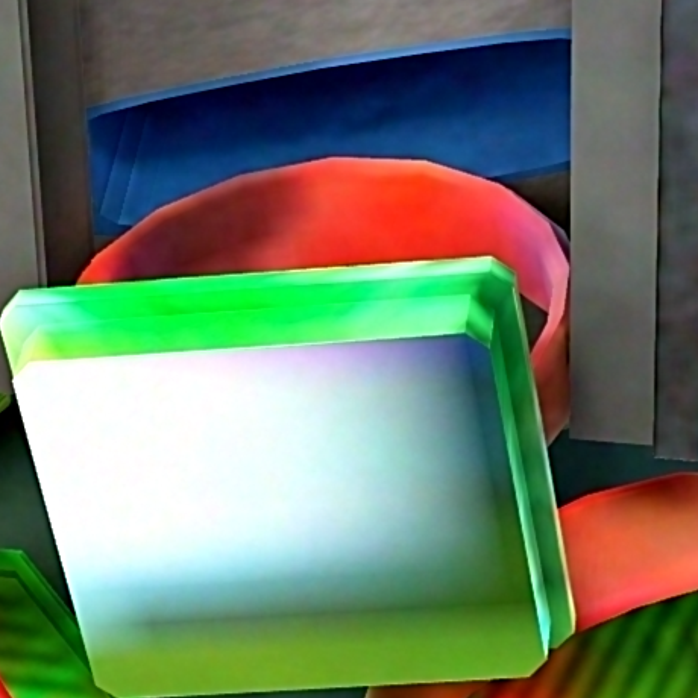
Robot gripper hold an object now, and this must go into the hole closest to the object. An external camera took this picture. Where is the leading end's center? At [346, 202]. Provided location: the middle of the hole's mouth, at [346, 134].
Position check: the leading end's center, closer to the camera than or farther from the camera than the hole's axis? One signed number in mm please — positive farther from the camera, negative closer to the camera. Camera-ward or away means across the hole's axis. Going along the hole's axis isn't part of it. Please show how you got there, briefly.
Leading end at [346, 202], hole at [346, 134]
Gap along the axis ≈ 2.3 mm
Pushed straight in, it lands at [349, 188]
Its miss has a component of 52.5 px farther from the camera
Scale that way ≈ 8.5 px/mm
Offset = 52.5 / 8.5 = 6.2 mm
Answer: 6.2

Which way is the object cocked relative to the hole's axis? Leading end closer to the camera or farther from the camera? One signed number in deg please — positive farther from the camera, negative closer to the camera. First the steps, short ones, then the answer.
Leading end at [346, 202]
30 mm back along its center line: [309, 396]
If it were straight, that would be at [308, 400]
The difference has a component of 4.7 px closer to the camera
At about 8.65 px/mm, that's 4.7 / 8.65 = 0.5 mm
Its back end leans asin(0.5 / 30) = 1° that way, so its leading end points farther from the camera
Answer: 1
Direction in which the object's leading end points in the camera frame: [0.08, -0.60, 0.80]
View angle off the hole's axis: 36°
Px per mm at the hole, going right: 10.6
